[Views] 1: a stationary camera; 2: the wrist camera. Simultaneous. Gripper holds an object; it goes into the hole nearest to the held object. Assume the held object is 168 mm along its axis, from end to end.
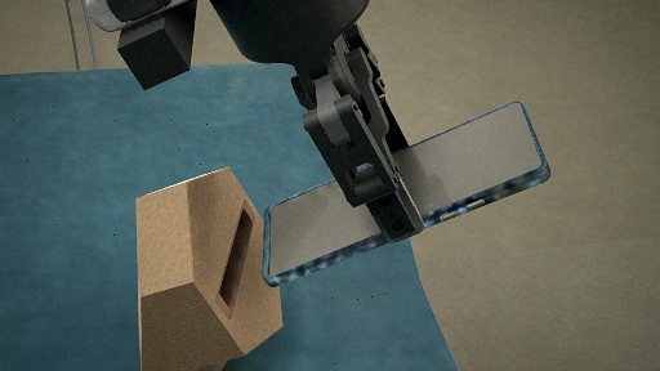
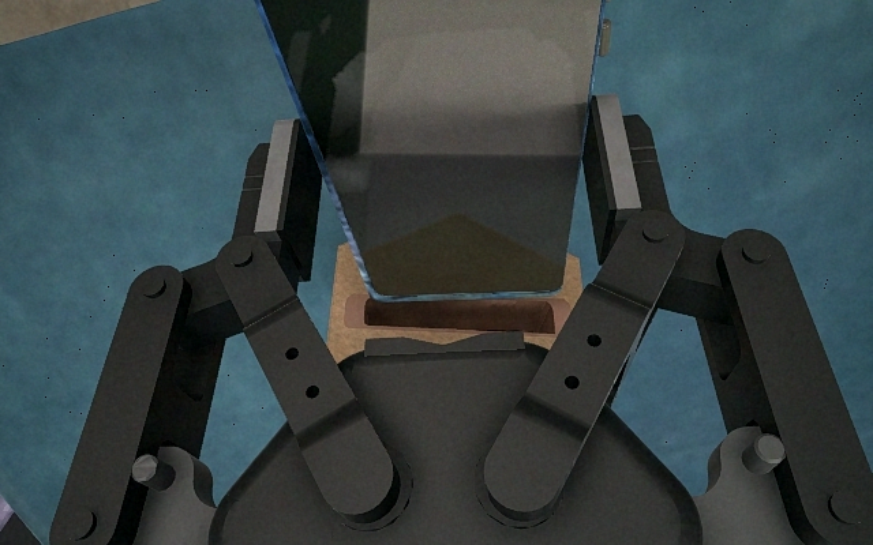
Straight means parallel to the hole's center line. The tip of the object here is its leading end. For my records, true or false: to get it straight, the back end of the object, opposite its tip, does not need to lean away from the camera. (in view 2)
False
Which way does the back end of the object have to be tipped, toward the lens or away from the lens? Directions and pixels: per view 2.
Away from the lens
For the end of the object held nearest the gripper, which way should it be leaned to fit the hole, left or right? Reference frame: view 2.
right
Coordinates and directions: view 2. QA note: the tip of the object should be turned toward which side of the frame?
Left
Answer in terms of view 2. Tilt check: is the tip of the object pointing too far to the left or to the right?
right
